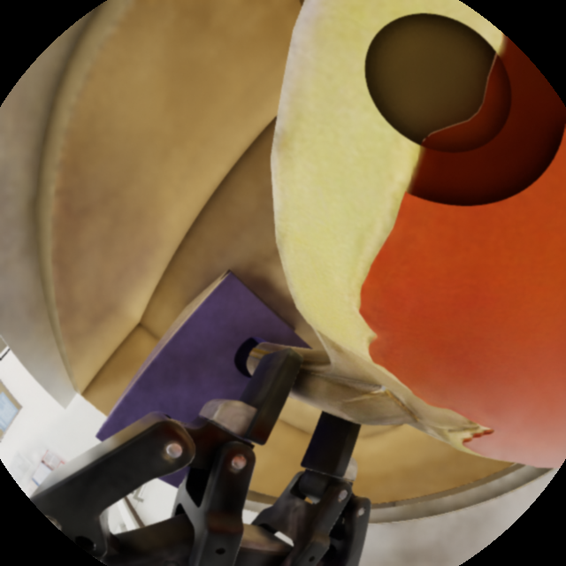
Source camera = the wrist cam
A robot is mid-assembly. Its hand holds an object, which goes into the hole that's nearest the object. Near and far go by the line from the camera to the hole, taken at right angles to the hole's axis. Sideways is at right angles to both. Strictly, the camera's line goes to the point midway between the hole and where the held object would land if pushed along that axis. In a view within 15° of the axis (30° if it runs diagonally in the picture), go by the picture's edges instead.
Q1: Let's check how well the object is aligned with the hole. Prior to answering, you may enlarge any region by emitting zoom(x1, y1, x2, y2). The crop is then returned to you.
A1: zoom(200, 250, 430, 480)
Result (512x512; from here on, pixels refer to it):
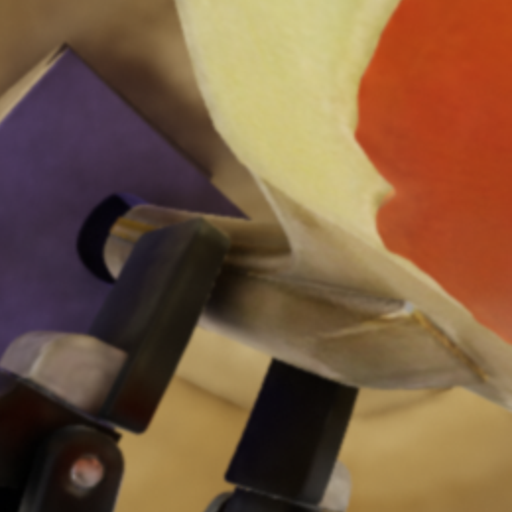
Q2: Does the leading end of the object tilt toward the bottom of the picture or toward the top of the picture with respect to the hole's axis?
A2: down
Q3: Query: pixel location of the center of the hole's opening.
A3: [133, 248]
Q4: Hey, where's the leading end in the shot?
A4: [156, 257]
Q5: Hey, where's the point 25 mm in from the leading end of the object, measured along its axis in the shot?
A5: [197, 271]
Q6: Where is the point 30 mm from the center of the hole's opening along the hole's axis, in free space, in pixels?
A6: [175, 265]
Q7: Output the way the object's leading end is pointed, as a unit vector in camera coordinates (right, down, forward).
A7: [-0.46, 0.18, 0.87]
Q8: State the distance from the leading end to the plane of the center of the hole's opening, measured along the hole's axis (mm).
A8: 13.8
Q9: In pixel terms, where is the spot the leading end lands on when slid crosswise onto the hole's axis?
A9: [151, 256]
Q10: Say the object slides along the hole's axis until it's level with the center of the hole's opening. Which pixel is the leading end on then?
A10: [138, 250]
